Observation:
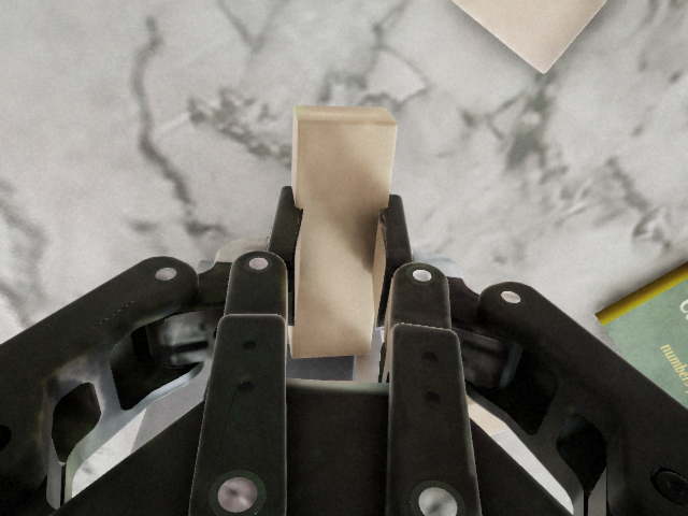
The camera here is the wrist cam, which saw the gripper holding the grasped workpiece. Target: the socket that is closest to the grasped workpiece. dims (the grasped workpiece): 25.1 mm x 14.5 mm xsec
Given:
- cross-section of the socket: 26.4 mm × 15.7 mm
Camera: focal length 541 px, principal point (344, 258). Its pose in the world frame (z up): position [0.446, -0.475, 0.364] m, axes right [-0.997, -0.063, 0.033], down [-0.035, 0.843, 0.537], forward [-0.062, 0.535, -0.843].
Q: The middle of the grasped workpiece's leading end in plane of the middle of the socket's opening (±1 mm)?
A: yes

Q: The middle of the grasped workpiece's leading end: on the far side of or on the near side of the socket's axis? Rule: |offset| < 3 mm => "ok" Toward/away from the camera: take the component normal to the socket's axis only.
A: far side

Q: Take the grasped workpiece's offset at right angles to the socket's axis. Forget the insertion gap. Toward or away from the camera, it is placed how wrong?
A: Too far away from the camera
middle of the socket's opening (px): (314, 361)

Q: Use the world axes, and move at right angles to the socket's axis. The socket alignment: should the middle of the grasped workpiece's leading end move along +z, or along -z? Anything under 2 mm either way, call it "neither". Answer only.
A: +z
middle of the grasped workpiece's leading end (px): (328, 342)

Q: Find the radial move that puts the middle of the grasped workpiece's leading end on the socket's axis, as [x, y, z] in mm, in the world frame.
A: [4.3, 0.0, 8.4]

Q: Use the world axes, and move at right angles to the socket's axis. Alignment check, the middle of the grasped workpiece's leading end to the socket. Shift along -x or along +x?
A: +x

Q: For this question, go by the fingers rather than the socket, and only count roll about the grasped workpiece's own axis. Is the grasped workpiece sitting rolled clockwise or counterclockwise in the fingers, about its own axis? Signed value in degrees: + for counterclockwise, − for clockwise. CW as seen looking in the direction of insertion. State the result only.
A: 10
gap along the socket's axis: 0.4 mm
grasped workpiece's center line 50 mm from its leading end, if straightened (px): (336, 205)

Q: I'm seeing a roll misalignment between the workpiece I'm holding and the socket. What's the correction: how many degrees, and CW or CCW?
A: 8° CW
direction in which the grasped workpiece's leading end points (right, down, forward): [-0.07, 0.86, 0.51]

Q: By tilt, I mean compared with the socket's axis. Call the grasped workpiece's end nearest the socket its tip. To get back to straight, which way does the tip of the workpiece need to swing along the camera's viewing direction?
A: Away from the camera

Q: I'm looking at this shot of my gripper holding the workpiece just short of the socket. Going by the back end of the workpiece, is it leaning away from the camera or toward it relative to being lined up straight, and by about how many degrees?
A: Away from the camera, 2°
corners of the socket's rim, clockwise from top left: (274, 343), (355, 345), (357, 380), (270, 378)

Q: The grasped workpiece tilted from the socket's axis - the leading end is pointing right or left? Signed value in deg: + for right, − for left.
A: 0
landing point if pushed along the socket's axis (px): (328, 343)

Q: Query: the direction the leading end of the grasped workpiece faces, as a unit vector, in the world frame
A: [0.01, 1.00, 0.03]
